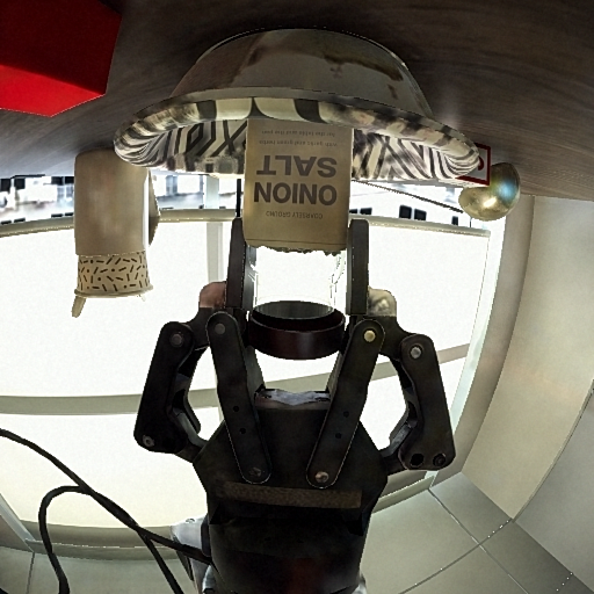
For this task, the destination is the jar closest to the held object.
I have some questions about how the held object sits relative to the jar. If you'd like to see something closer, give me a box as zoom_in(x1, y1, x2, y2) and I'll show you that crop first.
zoom_in(230, 270, 390, 430)
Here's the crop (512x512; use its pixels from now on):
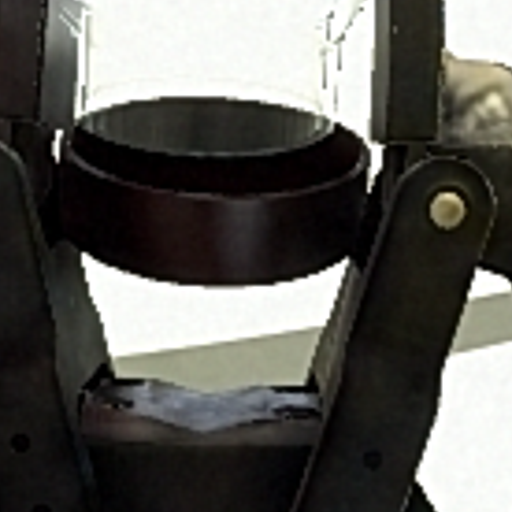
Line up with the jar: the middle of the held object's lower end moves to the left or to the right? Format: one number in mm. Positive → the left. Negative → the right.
2
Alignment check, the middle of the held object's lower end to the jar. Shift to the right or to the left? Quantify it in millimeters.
Left, 2 mm
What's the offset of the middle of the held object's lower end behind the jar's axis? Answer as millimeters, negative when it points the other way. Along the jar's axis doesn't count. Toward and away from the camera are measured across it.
-5
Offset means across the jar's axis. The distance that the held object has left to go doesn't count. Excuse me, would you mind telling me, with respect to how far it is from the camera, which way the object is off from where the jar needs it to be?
Too near the camera
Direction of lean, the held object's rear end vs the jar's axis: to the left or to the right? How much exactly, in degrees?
0°
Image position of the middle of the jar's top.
(202, 111)
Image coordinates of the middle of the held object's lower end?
(215, 139)
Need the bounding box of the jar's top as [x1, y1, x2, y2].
[70, 75, 335, 156]
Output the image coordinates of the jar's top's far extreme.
(205, 76)
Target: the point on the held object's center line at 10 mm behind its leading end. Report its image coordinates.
(212, 205)
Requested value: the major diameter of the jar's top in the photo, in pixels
265 px
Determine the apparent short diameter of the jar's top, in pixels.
78 px
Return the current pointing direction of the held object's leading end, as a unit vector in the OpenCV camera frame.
[0.05, -0.96, -0.27]
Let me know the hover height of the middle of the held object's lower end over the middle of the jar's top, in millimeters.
2 mm
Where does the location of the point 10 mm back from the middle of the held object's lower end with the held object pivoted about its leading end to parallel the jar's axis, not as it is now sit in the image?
(212, 205)
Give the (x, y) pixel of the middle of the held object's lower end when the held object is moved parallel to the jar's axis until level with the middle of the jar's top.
(216, 123)
